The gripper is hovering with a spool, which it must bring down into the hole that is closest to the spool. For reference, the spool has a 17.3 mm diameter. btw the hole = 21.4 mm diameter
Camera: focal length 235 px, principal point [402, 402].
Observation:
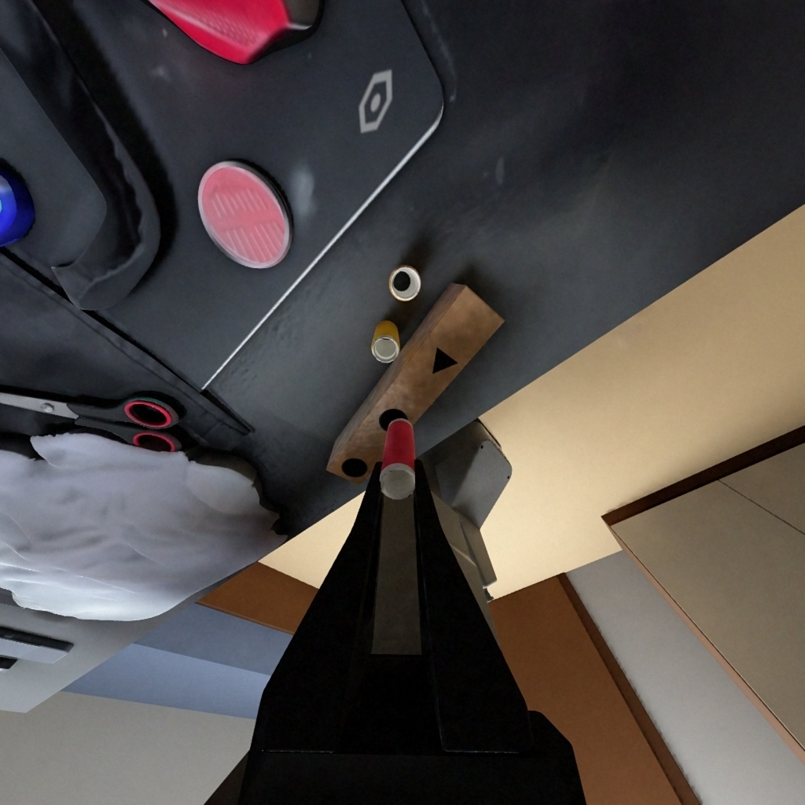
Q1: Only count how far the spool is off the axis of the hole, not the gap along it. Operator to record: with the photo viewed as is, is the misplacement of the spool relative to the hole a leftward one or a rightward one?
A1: Rightward
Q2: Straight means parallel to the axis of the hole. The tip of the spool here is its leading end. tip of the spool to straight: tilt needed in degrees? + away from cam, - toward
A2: -10°
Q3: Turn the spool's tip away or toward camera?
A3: toward
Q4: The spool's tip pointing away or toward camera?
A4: away
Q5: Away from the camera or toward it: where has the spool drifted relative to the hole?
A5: Toward it
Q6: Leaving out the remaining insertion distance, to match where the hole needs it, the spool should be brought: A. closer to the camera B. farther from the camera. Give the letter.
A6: B
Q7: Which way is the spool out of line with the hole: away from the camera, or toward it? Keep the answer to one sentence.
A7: It is out of line toward the camera.
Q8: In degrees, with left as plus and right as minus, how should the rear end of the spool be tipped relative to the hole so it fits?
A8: -3°
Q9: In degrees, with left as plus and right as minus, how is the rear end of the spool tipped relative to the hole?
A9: +3°
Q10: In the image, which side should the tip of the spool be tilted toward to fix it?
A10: Left
